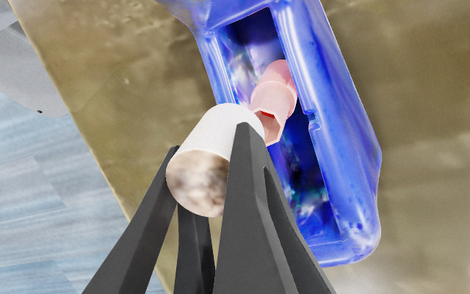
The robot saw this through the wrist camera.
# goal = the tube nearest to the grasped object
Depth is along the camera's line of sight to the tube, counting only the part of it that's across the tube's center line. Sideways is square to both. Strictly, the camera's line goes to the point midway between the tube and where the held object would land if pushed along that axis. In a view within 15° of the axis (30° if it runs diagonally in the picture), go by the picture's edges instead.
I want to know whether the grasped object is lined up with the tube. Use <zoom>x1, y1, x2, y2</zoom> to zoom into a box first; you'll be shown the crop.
<zoom>100, 20, 330, 250</zoom>
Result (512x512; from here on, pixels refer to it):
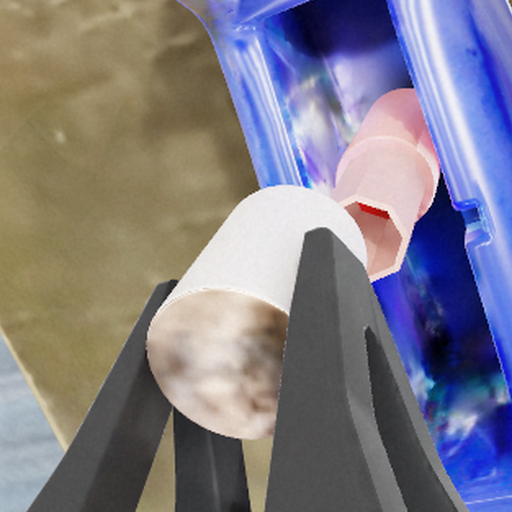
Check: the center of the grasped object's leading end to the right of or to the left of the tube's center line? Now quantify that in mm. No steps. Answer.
10 mm left
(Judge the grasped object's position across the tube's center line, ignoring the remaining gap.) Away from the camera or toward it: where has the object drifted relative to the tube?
Toward it
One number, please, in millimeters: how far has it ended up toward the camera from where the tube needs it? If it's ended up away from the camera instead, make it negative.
+8 mm
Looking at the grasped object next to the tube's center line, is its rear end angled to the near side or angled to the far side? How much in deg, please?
1° to the far side
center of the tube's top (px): (361, 240)
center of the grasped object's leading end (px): (295, 252)
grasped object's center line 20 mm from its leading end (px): (263, 310)
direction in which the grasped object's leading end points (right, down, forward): [0.24, -0.48, 0.84]
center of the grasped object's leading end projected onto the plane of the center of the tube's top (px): (331, 187)
